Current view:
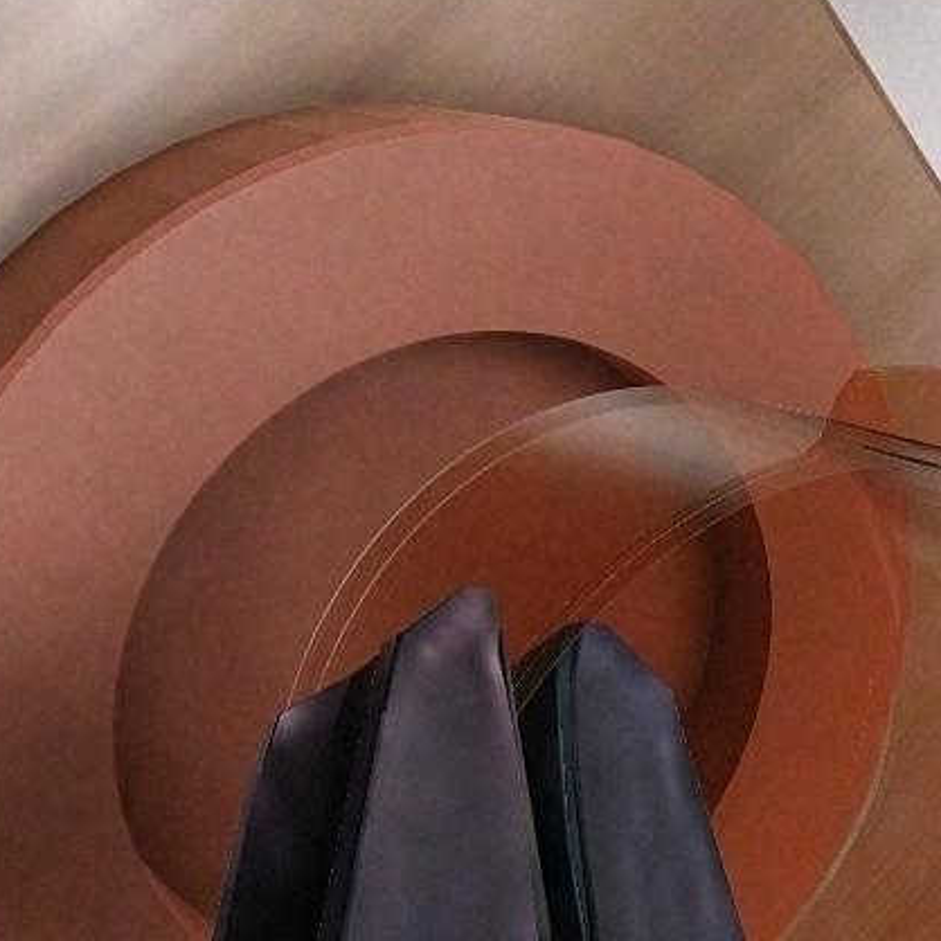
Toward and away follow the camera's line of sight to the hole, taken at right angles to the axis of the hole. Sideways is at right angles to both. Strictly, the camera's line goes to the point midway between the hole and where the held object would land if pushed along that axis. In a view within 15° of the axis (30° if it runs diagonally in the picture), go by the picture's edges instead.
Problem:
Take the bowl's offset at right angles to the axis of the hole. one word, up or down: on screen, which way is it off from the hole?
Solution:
up
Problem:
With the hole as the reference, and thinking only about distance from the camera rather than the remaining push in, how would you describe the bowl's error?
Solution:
Further from the camera than the target
